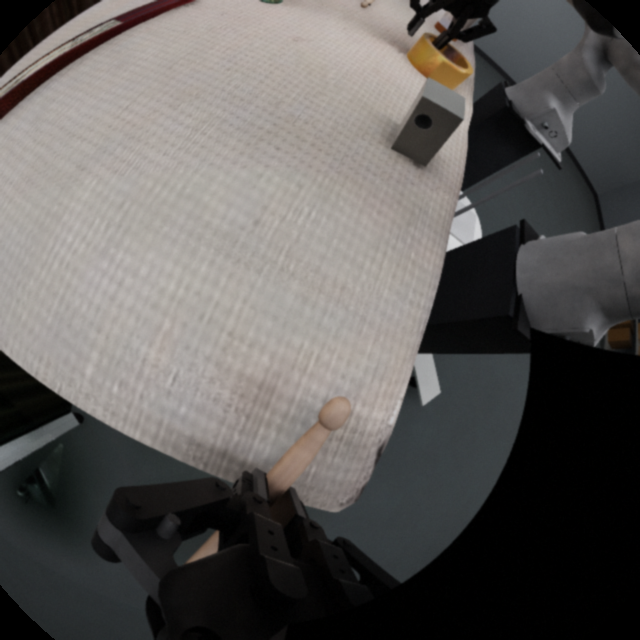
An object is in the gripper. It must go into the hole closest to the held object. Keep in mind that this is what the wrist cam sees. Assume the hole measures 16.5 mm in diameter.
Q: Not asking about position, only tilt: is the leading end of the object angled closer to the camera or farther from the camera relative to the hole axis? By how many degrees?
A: closer, 11°
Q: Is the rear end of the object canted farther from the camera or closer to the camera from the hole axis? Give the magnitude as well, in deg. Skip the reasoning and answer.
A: farther, 11°
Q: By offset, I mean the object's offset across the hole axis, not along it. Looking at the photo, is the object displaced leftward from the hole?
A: No
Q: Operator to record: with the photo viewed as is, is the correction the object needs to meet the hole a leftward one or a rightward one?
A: Leftward
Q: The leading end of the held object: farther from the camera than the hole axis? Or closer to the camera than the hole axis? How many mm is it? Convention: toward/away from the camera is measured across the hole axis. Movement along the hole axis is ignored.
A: closer, 6.5 mm
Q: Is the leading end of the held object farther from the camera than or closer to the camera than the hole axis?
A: closer
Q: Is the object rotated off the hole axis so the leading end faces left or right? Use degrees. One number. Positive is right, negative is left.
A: 17
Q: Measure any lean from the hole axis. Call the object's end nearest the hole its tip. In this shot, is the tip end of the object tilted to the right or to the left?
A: It's tilted to the right.
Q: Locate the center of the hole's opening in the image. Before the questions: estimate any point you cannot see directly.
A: (423, 121)
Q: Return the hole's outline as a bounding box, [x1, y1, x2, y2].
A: [414, 114, 432, 129]
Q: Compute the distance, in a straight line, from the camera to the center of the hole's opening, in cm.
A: 28.2 cm
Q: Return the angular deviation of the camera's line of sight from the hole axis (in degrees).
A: 33°
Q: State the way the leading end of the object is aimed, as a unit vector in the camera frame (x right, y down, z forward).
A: [0.59, -0.80, -0.01]
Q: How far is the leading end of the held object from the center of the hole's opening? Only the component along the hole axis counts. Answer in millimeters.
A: 237.0 mm
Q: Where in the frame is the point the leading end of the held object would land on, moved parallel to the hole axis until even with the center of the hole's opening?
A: (432, 118)
